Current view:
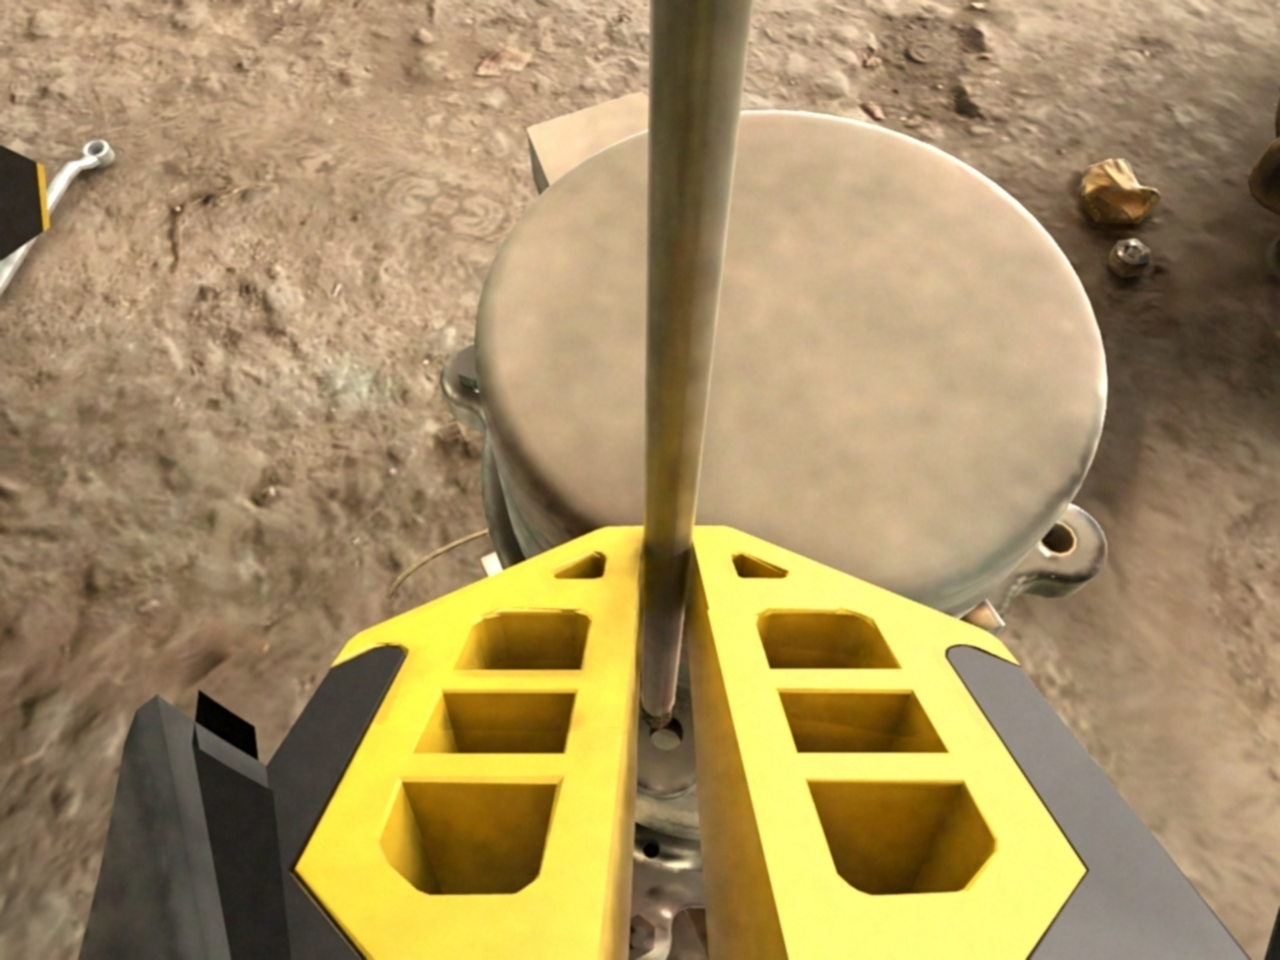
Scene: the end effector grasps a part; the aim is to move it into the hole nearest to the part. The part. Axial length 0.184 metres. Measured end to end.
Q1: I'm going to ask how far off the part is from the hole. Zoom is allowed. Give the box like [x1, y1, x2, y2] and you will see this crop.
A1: [570, 620, 720, 770]
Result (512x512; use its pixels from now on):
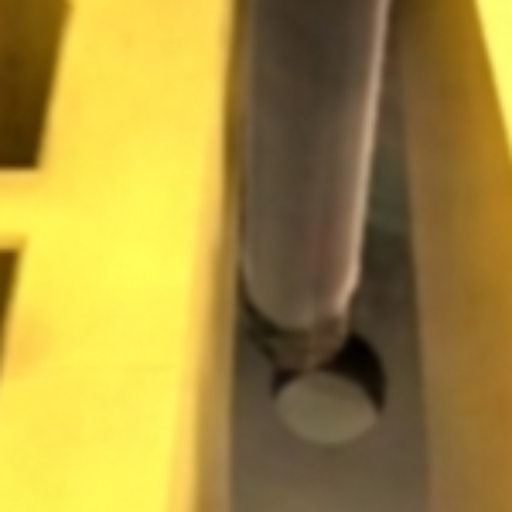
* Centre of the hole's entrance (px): [328, 384]
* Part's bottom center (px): [297, 321]
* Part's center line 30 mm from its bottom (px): [310, 108]
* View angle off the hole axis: 13.1 degrees
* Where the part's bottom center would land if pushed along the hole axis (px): [296, 336]
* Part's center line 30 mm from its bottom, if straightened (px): [309, 140]
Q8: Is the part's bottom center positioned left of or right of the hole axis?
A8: Left
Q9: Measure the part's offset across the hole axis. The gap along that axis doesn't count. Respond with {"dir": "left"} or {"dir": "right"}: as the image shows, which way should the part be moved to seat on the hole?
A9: {"dir": "right"}
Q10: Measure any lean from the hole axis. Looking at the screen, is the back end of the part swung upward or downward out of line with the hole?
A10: upward
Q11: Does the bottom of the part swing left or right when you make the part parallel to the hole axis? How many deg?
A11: Right, 0.1 degrees
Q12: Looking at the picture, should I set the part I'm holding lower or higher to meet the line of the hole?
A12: lower
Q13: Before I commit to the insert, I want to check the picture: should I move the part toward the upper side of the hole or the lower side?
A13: Move it toward the lower side in the picture.
